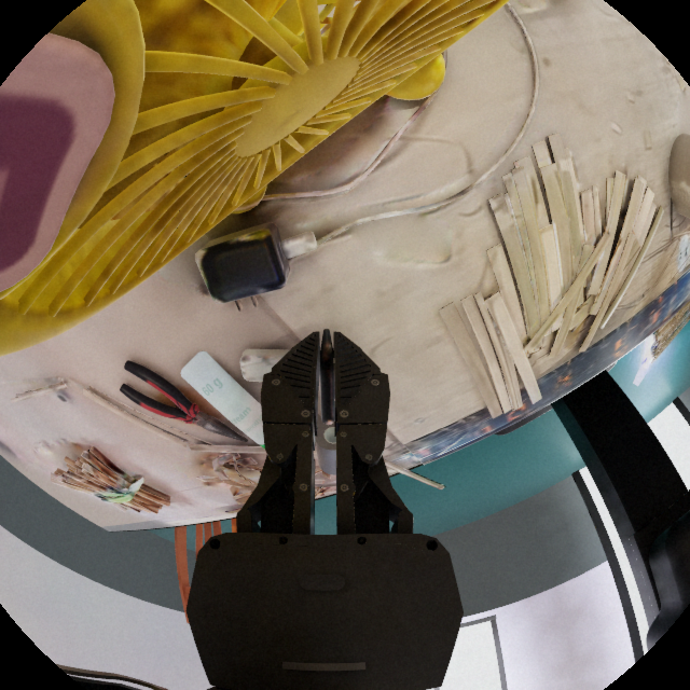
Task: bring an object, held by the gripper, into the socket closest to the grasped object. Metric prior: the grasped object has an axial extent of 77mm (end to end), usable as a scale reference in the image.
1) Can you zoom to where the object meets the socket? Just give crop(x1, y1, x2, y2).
crop(280, 360, 420, 500)
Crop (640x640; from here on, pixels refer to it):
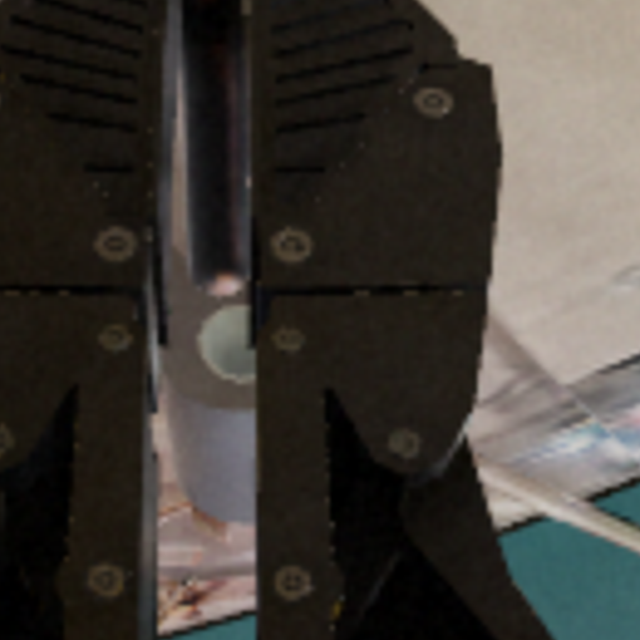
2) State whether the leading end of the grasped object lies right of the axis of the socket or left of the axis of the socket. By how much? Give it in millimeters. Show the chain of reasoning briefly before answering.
Leading end at (218, 279), socket at (241, 343)
Gap along the axis ≈ 30.3 mm
Pushed straight in, it lands at (225, 379)
Its miss has a component of 18.4 px left
Scale that way ≈ 5.3 px/mm
Offset = 18.4 / 5.3 = 3.5 mm
Answer: left, 3.5 mm
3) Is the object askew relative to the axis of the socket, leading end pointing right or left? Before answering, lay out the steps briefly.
Leading end at (218, 279)
50 mm back along its center line: (213, 23)
If it were straight, that would be at (204, 61)
The difference has a component of 10.6 px right
At about 6.74 px/mm, that's 10.6 / 6.74 = 1.6 mm
Its tail end leans asin(1.6 / 50) = 2° that way, so its leading end points left
Answer: left
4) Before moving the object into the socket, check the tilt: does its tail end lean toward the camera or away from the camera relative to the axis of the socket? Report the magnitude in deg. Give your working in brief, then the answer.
If it were straight, the object would be seen about 39° from end-on
It's seen about 50° from end-on
Its tail end leans 50 - 39 = 11° away from the camera, so its leading end points toward the camera
Answer: away, 11°
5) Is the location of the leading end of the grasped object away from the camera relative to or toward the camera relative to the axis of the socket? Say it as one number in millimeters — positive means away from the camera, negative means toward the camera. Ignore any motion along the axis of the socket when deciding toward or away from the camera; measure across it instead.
-8.4
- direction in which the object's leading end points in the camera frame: [-0.01, 0.91, 0.42]
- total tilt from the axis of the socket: 11°
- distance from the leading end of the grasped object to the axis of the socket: 9.1 mm
